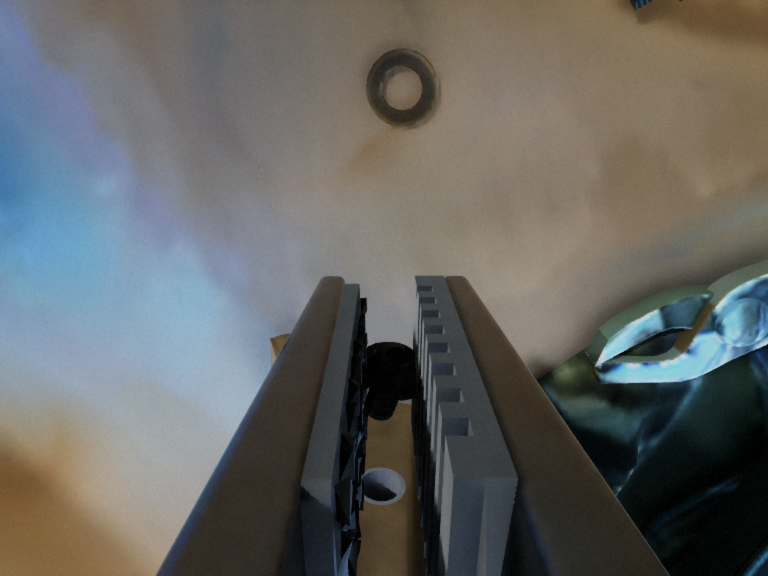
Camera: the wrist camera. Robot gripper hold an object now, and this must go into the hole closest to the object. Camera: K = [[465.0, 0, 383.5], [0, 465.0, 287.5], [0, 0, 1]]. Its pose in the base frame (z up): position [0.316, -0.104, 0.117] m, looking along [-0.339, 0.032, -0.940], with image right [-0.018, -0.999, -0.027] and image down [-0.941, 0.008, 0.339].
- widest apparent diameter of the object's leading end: 31 px
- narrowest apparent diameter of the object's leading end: 24 px
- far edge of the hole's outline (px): (381, 470)
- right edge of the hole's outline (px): (401, 486)
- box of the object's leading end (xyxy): [363, 397, 393, 422]
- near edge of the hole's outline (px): (379, 501)
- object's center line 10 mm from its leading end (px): (395, 363)
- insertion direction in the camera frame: [-0.05, 0.94, 0.34]
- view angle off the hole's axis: 47 deg
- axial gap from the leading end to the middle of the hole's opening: 15.9 mm
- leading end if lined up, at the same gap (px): (385, 402)
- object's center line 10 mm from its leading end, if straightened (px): (381, 349)
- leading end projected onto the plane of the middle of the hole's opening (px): (373, 493)
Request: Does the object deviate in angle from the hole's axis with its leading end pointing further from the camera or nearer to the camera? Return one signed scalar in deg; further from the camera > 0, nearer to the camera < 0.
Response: +16
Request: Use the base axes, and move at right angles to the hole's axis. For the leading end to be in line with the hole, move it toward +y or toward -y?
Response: -y
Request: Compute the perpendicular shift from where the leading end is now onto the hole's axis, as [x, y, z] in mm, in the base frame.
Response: [-0.1, -1.0, -1.8]
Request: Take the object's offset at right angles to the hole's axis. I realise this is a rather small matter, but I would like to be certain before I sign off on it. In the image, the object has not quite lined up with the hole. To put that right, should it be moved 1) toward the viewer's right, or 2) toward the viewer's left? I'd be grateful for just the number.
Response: 1
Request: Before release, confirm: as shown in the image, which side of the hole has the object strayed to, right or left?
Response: Left
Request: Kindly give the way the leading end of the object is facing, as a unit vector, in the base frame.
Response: [-0.92, 0.27, -0.27]
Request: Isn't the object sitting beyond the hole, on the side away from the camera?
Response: No
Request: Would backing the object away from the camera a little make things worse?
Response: No
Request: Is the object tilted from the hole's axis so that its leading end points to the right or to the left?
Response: left
